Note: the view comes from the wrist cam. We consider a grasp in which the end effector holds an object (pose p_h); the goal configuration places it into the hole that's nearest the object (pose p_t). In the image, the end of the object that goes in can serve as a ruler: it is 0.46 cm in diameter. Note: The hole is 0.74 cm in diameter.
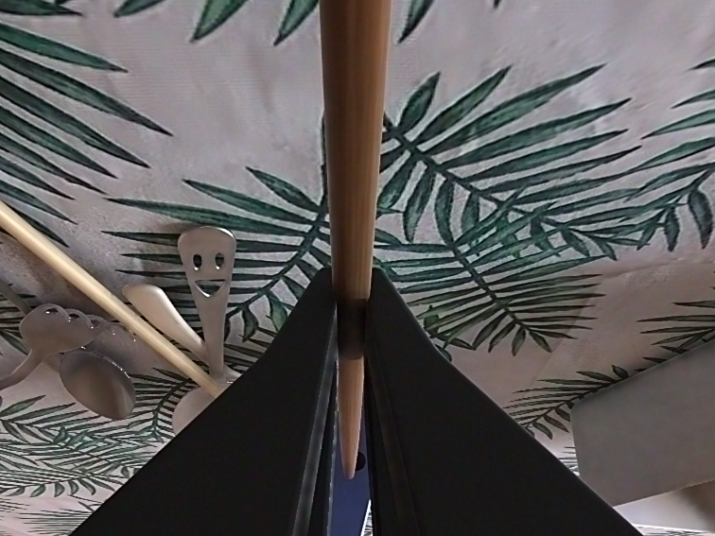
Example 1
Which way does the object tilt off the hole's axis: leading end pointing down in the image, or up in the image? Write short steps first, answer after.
Leading end at [348, 474]
50 mm back along its center line: [349, 445]
If it were straight, that would be at [350, 431]
The difference has a component of 13.7 px down in the image
At about 3.39 px/mm, that's 13.7 / 3.39 = 4.0 mm
Its rear end leans asin(4.0 / 50) = 5° that way, so its leading end points up in the image
=> Up
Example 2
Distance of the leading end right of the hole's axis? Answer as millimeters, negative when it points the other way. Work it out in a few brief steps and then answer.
Leading end at [348, 474], hole at [355, 460]
Gap along the axis ≈ 4.9 mm
Pushed straight in, it lands at [348, 478]
Its miss has a component of 6.5 px left
Scale that way ≈ 2.74 px/mm
Offset = 6.5 / 2.74 = 2.4 mm
=> -2.4
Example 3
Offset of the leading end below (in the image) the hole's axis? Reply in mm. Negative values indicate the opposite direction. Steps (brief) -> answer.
Leading end at [348, 474], hole at [355, 460]
Gap along the axis ≈ 4.9 mm
Pushed straight in, it lands at [348, 478]
Its miss has a component of 17.2 px down in the image
Scale that way ≈ 2.78 px/mm
Offset = 17.2 / 2.78 = 6.2 mm
=> +6.2
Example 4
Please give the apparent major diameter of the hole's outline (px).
20 px
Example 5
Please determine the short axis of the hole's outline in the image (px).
20 px
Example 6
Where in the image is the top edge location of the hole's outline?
[355, 450]
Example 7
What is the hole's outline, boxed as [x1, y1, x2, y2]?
[345, 450, 365, 471]
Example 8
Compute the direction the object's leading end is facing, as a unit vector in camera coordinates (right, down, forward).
[-0.04, 0.46, 0.89]
